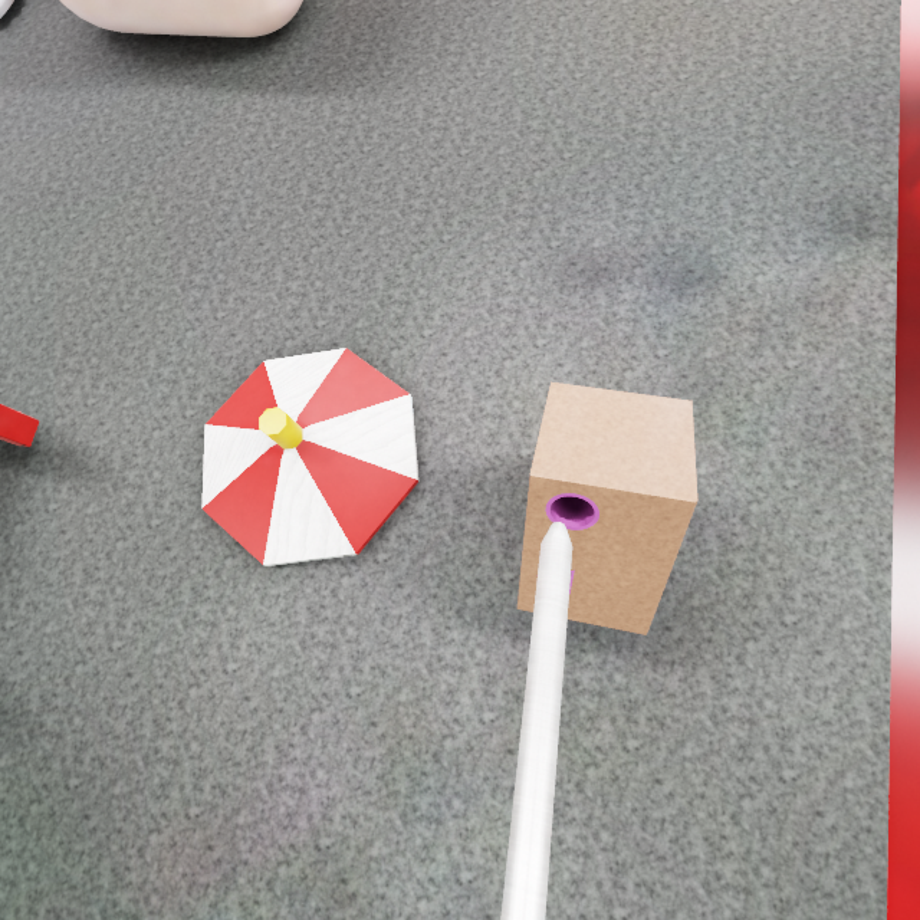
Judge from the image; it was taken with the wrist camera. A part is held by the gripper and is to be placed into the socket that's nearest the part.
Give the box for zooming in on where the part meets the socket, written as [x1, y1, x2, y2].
[460, 410, 680, 630]
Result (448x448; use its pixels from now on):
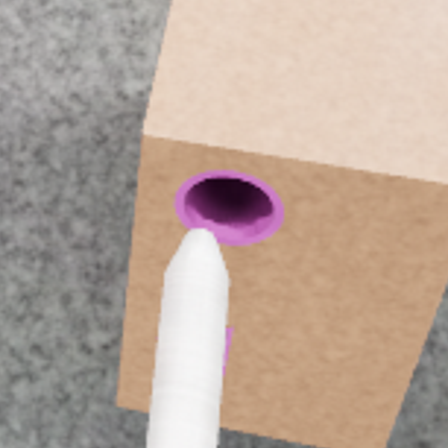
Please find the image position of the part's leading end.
(200, 234)
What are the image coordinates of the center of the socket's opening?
(228, 208)
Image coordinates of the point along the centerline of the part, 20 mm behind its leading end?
(189, 362)
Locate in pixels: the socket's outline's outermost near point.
(233, 177)
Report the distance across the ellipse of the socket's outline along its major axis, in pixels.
92
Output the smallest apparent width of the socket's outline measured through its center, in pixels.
61
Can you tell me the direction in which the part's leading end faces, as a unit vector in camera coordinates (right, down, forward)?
[0.17, -0.80, 0.57]
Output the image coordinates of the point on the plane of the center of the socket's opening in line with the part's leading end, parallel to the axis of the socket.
(211, 171)
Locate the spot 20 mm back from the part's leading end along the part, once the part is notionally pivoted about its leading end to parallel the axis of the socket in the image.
(182, 345)
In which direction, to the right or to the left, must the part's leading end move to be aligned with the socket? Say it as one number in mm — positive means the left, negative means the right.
-3.5
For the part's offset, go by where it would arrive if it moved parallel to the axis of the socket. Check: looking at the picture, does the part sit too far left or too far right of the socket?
Too far left
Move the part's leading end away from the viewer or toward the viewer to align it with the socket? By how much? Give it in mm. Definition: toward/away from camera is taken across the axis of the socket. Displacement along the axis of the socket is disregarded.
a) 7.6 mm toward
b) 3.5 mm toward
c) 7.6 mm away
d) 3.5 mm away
c
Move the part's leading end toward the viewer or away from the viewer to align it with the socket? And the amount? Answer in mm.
7.6 mm away
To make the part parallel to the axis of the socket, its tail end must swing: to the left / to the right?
left
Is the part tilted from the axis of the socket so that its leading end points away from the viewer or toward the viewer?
toward
